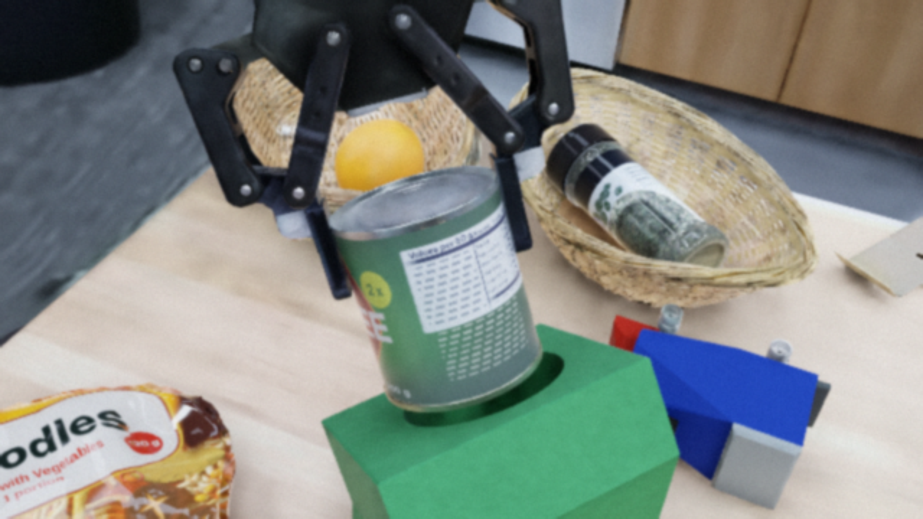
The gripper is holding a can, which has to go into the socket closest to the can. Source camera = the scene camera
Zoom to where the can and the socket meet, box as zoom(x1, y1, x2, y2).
zoom(260, 180, 590, 510)
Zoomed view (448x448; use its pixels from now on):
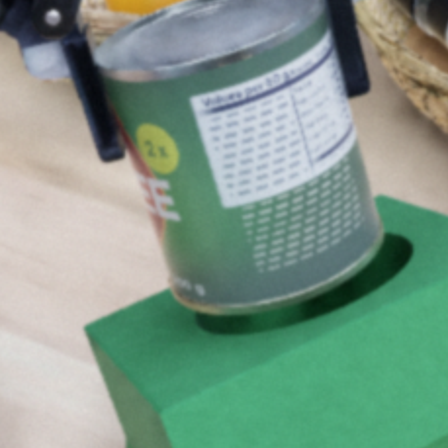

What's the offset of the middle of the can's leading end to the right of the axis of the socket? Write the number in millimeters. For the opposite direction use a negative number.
-5.1

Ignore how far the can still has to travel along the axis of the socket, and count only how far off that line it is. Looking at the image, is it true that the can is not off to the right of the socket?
Yes

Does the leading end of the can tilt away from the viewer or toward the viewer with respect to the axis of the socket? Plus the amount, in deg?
Away, 9 degrees

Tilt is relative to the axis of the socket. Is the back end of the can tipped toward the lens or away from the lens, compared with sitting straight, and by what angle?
Toward the lens, 9°

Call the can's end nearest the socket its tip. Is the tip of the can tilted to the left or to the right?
The tip is tilted to the left.

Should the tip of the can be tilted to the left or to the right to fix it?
The tip should be tilted to the right.

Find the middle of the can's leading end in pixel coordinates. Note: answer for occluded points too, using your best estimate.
(276,256)

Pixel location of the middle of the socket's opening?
(303,280)

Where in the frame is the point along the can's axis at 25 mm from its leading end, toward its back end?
(254,182)

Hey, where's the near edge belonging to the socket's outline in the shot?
(317,317)

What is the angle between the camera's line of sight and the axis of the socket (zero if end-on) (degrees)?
72 degrees

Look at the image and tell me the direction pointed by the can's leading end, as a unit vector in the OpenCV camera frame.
[0.26, 0.91, 0.33]

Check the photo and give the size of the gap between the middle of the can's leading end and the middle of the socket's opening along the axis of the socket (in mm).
10.6 mm

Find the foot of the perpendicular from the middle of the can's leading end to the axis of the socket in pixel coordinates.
(292,248)

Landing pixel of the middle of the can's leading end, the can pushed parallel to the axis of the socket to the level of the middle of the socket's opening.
(288,288)
